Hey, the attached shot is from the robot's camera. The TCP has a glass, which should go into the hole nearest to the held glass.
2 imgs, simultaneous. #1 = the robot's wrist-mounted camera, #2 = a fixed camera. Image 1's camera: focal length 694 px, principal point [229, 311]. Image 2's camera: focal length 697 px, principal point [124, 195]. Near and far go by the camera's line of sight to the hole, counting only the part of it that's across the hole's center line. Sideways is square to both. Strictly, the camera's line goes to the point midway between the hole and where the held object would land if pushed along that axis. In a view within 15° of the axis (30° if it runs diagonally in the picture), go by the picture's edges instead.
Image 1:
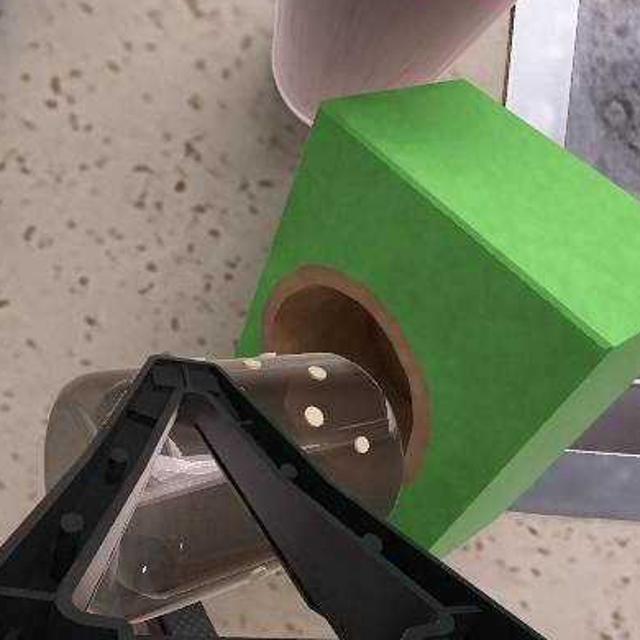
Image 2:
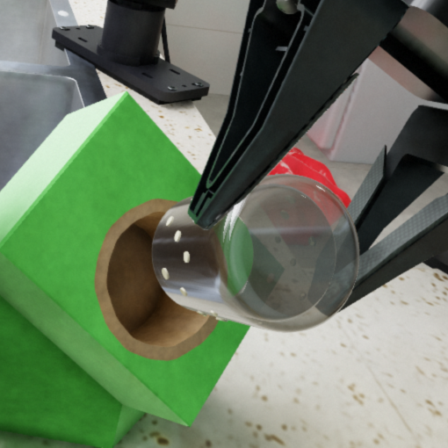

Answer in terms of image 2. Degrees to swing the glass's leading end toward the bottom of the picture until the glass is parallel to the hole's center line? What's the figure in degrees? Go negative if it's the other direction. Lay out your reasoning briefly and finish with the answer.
Leading end at [204, 253]
50 mm back along its center line: [274, 252]
If it were straight, that would be at [303, 251]
The difference has a component of 1.7 px toward the bottom of the picture
At about 3.28 px/mm, that's 1.7 / 3.28 = 0.5 mm
Its back end leans asin(0.5 / 50) = 1° that way, so its leading end points toward the top of the picture
So: 1
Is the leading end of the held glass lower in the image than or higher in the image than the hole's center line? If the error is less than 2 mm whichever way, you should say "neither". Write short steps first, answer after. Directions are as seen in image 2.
Leading end at [204, 253], hole at [165, 278]
Gap along the axis ≈ 10.5 mm
Pushed straight in, it lands at [187, 253]
Its miss has a component of 25.6 px toward the top of the picture
Scale that way ≈ 2.65 px/mm
Offset = 25.6 / 2.65 = 9.7 mm
So: higher
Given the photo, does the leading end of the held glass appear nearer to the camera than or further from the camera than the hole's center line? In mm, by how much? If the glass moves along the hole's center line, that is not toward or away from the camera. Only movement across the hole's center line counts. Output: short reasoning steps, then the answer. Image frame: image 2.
Image 2: leading end at [204, 253], hole at [165, 278]
Image 1: leading end at [336, 444], hole at [334, 381]
Let g be the gap along the axis, d the offset away from image 2's camera, and s the offset downward in image 2
s ≈ -9.7 mm
In image 2 it looks 14.1 mm out along the axis: 0.57 g + 0.82 d + 0.03 s = 14.1
In image 1 it looks 13.3 mm across the axis (down is positive): 0.91 d - 0.42 s = 13.3
Solving: g = 10.7 mm, d = 10.1 mm
So: further, 10.1 mm
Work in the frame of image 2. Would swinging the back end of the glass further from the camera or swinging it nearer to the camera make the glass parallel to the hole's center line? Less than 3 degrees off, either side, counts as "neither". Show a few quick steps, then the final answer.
Leading end at [204, 253]
50 mm back along its center line: [274, 252]
If it were straight, that would be at [303, 251]
The difference has a component of 26.2 px nearer to the camera
At about 2.4 px/mm, that's 26.2 / 2.4 = 10.9 mm
Its back end leans asin(10.9 / 50) = 13° that way, so its leading end points further from the camera
So: further
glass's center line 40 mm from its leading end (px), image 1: [188, 476]
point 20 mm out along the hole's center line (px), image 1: [272, 409]
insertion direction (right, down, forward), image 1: [0.81, -0.27, 0.53]
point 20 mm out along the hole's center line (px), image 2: [197, 280]
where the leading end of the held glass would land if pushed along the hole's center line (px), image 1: [368, 427]
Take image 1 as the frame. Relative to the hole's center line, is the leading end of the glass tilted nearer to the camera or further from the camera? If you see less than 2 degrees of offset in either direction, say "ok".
further
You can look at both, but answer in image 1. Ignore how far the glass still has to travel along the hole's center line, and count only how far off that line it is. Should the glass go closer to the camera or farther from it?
Farther
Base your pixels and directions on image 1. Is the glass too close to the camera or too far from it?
Too close
